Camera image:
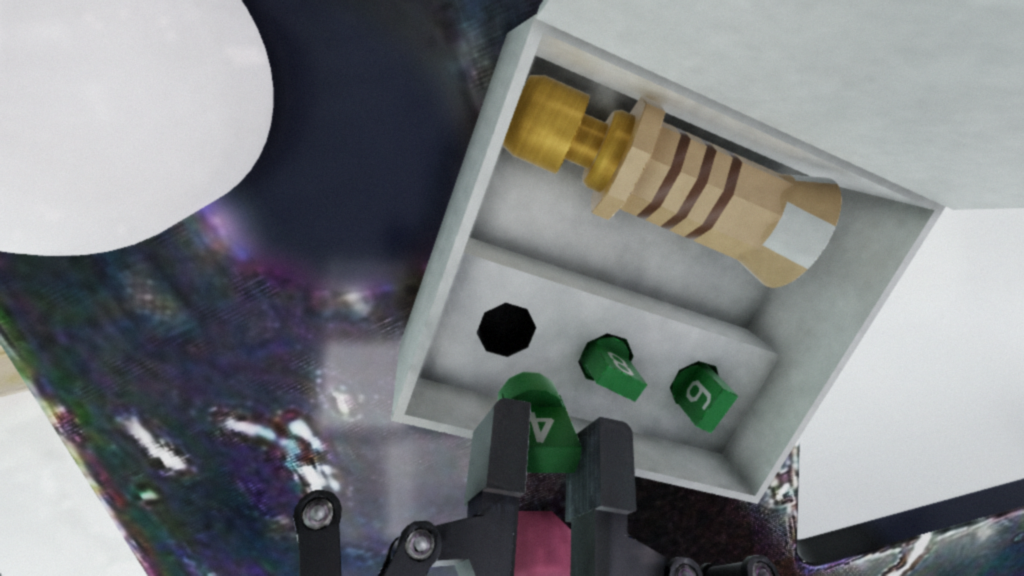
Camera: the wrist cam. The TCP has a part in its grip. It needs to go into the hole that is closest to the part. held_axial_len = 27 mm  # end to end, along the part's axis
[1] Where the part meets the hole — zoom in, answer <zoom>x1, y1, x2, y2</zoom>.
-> <zoom>370, 250, 610, 490</zoom>
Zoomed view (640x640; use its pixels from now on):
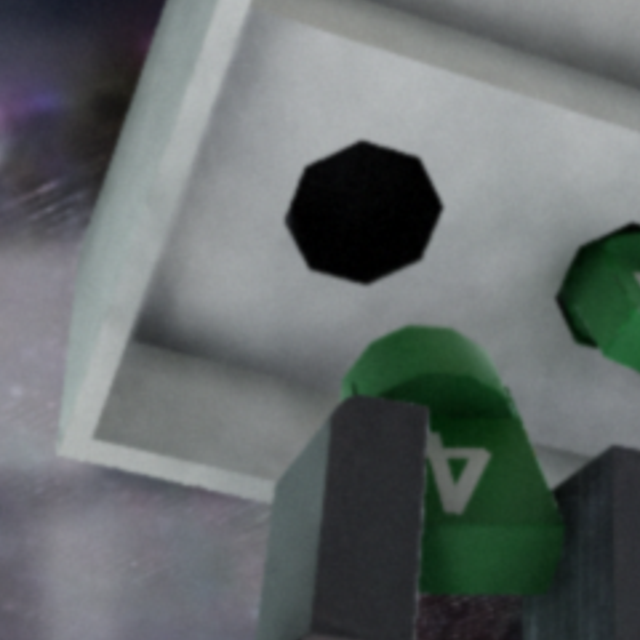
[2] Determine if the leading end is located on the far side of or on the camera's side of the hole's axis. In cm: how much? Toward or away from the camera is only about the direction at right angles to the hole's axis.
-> 0.42 cm to the far side
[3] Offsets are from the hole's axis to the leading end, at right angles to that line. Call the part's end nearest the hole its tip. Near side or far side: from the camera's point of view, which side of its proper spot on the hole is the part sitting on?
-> Far side
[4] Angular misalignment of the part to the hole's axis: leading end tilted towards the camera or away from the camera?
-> away
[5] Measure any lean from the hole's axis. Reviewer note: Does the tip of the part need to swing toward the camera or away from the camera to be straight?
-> The tip needs to swing 2° toward the camera.
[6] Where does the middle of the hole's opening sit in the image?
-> (365, 214)
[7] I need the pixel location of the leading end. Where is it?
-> (417, 387)
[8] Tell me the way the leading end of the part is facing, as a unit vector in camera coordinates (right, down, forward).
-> [-0.13, -0.33, 0.93]
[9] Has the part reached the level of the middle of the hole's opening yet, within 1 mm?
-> no
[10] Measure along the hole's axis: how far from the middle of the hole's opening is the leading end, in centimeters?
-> 3.16 cm
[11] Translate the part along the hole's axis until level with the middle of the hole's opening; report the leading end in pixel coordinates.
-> (372, 244)
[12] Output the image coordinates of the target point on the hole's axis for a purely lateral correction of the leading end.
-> (408, 352)
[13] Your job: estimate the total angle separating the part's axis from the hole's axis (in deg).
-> 2
